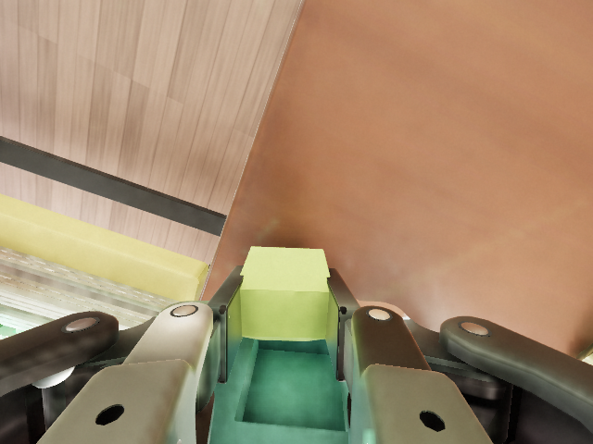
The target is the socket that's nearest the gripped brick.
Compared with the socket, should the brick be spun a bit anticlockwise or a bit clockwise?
clockwise
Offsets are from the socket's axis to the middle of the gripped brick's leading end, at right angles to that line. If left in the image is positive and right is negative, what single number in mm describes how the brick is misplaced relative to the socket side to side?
+6.2 mm
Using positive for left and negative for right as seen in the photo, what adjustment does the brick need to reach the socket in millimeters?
-6.2 mm
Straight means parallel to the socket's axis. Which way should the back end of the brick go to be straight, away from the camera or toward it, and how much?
Toward the camera, 5 degrees.
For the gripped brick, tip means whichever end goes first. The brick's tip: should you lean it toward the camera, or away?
away
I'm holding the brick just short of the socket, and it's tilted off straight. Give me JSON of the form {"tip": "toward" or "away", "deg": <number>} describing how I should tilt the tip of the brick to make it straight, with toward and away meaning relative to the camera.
{"tip": "away", "deg": 5}
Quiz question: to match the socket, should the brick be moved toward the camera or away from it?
Toward it
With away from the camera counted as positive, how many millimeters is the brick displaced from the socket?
17.8 mm
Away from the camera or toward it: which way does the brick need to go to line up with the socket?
toward
